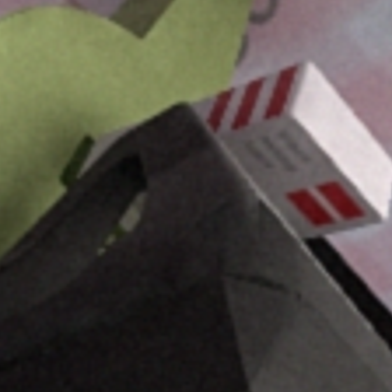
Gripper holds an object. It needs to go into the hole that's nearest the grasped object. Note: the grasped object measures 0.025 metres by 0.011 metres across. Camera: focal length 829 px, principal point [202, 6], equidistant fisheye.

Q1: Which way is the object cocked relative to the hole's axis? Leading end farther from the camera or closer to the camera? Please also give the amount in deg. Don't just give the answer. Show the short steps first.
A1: Leading end at [132, 203]
30 mm back along its center line: [263, 167]
If it were straight, that would be at [267, 146]
The difference has a component of 9.7 px closer to the camera
At about 3.33 px/mm, that's 9.7 / 3.33 = 2.9 mm
Its tail end leans asin(2.9 / 30) = 6° that way, so its leading end points farther from the camera
Answer: 6 degrees farther
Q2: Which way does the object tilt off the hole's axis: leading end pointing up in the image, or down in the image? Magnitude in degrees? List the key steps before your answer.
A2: Leading end at [132, 203]
30 mm back along its center line: [263, 167]
If it were straight, that would be at [267, 146]
The difference has a component of 17.7 px down in the image
At about 6.42 px/mm, that's 17.7 / 6.42 = 2.8 mm
Its tail end leans asin(2.8 / 30) = 5° that way, so its leading end points up in the image
Answer: 5 degrees up
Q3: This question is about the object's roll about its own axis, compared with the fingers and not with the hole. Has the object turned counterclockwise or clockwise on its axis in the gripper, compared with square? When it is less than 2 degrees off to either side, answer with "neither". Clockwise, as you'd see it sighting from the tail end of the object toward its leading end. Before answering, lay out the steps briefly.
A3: Across its leading end, its midline runs from [84, 158] to [176, 244]
Square in the fingers, that would run from [87, 153] to [174, 249]
So it's rolled about 5° counterclockwise
Answer: Counterclockwise
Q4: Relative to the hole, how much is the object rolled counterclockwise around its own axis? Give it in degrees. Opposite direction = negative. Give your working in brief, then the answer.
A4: Across its leading end, its midline runs from [84, 158] to [176, 244]
Matched to the hole, that would run from [87, 153] to [174, 249]
So it's rolled about 5° counterclockwise
Answer: 5
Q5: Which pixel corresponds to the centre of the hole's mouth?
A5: [122, 207]
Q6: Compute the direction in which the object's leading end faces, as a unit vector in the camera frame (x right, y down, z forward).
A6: [-0.73, 0.33, 0.60]
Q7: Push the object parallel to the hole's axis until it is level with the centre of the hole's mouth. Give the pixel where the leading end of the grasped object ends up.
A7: [121, 207]
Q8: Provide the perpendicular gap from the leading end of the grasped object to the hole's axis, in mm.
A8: 0.4
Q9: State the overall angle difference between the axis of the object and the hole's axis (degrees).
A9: 8
